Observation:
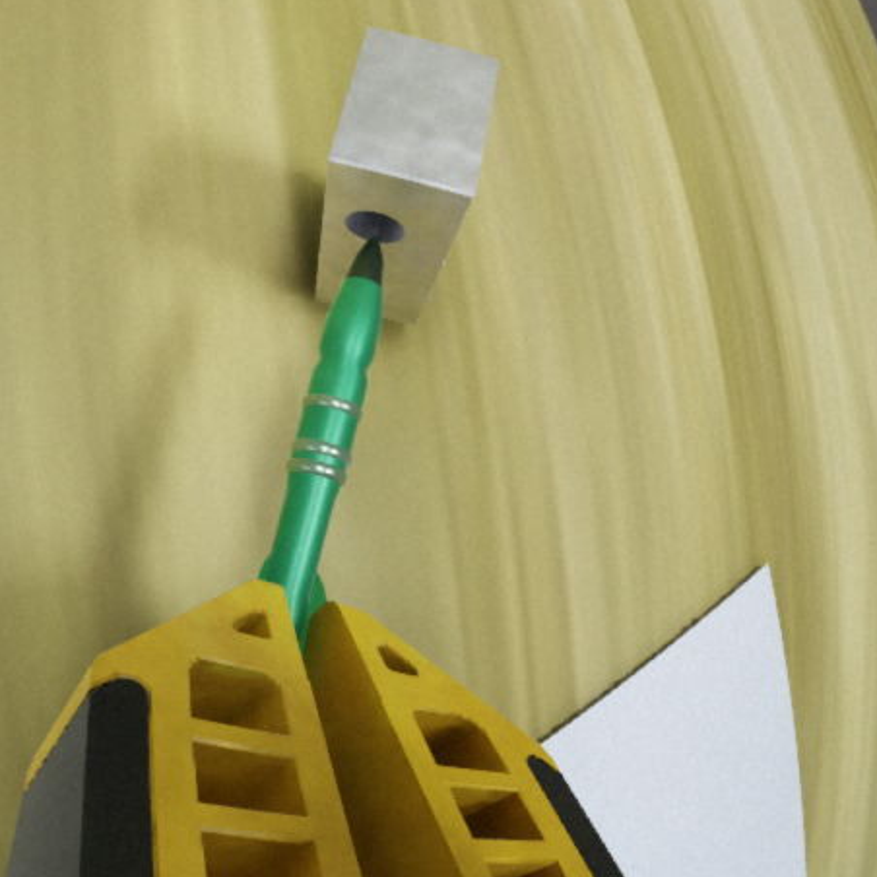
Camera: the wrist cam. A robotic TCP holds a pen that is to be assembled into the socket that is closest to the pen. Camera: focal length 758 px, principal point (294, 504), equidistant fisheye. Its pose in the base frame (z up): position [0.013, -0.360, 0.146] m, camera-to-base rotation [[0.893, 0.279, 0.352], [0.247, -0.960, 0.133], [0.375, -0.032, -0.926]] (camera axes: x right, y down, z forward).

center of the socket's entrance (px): (374, 227)
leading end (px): (374, 239)
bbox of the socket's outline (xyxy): [344, 211, 405, 243]
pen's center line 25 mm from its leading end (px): (339, 378)
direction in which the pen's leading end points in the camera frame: [0.24, -0.96, 0.14]
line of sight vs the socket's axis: 61 deg
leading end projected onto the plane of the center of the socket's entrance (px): (379, 217)
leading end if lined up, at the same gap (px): (369, 249)
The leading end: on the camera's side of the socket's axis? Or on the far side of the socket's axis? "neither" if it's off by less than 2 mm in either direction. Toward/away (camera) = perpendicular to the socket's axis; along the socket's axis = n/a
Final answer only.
camera's side
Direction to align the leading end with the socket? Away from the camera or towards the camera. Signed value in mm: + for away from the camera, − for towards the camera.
4
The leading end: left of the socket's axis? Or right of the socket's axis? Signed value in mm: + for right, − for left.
0
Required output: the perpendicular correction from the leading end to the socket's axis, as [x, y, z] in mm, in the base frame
[1.0, 0.0, -3.7]
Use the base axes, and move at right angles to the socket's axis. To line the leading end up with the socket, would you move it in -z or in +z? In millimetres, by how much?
4 mm -z
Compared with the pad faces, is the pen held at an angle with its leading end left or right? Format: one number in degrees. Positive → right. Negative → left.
0
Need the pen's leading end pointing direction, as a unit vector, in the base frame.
[0.00, 1.00, -0.01]
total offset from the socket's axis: 4 mm
